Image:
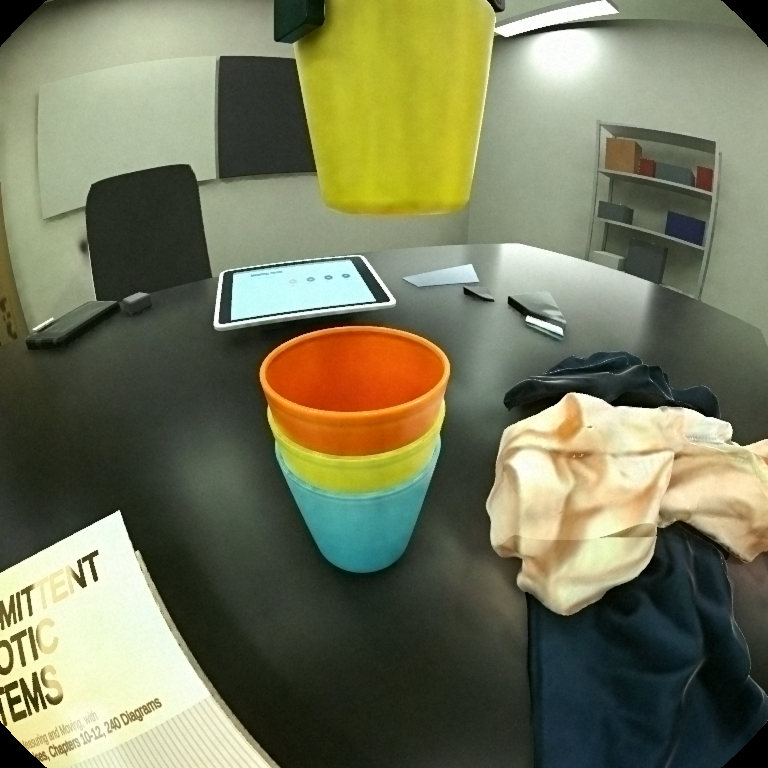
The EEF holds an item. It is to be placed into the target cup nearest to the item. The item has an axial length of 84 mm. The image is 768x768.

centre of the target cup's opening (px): (354, 359)
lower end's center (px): (395, 209)
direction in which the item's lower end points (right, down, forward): [0.02, 0.83, 0.56]
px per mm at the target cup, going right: 2.4
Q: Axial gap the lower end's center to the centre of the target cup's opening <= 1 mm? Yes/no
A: no
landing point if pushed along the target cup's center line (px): (393, 342)
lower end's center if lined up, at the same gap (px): (351, 211)
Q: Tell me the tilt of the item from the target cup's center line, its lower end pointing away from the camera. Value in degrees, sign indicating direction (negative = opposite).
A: +3
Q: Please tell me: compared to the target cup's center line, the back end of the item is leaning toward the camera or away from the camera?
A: toward
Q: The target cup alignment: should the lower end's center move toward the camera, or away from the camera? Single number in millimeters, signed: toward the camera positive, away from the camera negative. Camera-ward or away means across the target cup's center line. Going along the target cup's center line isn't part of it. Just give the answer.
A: +17
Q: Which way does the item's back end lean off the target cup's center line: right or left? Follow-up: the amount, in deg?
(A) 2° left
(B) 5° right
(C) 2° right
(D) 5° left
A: A
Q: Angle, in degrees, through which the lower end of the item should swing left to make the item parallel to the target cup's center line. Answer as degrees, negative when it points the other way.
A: +2
